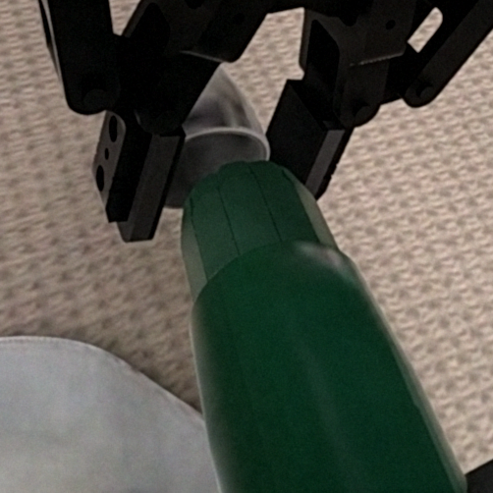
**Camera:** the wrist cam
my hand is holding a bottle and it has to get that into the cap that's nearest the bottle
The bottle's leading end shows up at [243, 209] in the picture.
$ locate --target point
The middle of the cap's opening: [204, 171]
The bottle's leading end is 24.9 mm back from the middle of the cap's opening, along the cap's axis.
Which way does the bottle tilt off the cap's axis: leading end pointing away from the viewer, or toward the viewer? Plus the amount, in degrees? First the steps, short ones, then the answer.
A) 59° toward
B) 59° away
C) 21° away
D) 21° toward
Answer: If it were straight, the bottle would be seen about 63° from end-on
It's seen about 42° from end-on
Its back end leans 63 - 42 = 21° toward the viewer, so its leading end points away from the viewer
So: C
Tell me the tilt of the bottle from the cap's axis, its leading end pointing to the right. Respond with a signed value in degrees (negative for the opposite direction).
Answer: 0
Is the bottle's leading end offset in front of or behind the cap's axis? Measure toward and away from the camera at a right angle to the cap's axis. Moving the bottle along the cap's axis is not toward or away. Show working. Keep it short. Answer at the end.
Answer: Leading end at [243, 209], cap at [204, 171]
Gap along the axis ≈ 24.9 mm
Pushed straight in, it lands at [213, 125]
Its miss has a component of 39.8 px toward the viewer
Scale that way ≈ 2.01 px/mm
Offset = 39.8 / 2.01 = 19.8 mm
So: in front
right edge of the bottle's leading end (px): [302, 188]
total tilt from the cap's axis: 21°
